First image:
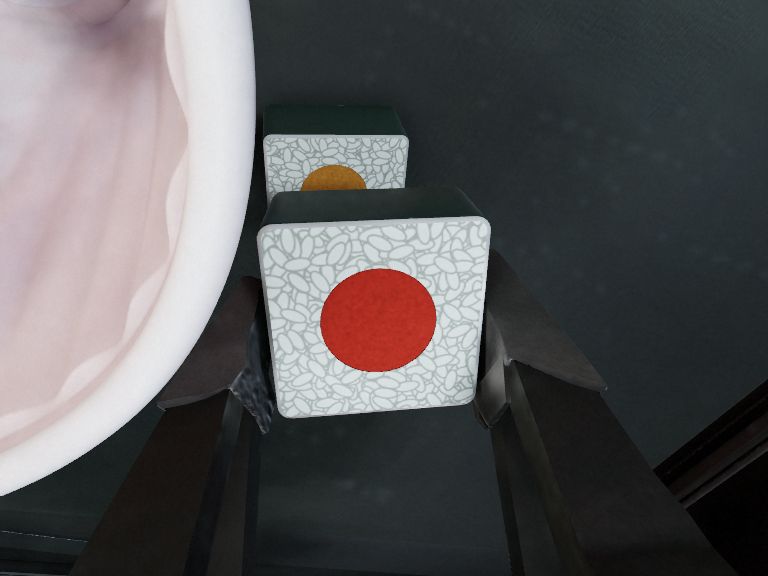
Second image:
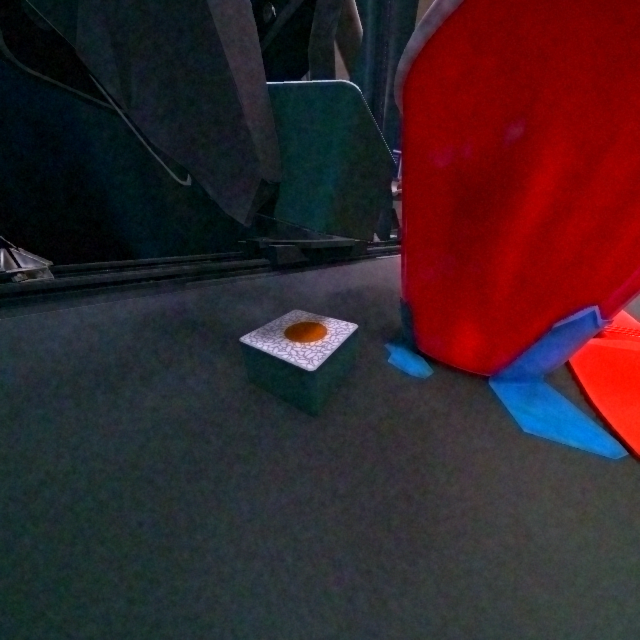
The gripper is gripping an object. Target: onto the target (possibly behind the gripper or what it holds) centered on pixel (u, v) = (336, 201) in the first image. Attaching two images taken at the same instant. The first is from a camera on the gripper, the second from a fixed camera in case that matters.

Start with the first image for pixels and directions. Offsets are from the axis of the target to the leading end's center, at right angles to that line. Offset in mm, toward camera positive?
4.4 mm
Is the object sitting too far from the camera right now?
No
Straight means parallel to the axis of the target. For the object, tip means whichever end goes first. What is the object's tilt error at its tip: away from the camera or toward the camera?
The tip is off by 16° away from the camera.
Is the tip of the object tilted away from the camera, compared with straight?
Yes
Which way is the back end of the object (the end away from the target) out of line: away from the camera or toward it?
Toward it
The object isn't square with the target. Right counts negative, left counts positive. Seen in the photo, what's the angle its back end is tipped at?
3°
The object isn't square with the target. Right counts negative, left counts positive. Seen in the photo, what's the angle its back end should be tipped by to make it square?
-3°
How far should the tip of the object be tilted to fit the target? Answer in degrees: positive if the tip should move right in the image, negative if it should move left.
-3°
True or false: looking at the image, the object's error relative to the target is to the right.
True
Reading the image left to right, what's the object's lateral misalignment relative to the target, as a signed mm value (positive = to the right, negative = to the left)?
+4.2 mm
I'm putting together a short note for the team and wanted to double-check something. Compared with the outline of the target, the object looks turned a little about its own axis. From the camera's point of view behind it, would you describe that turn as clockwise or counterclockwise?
Counterclockwise
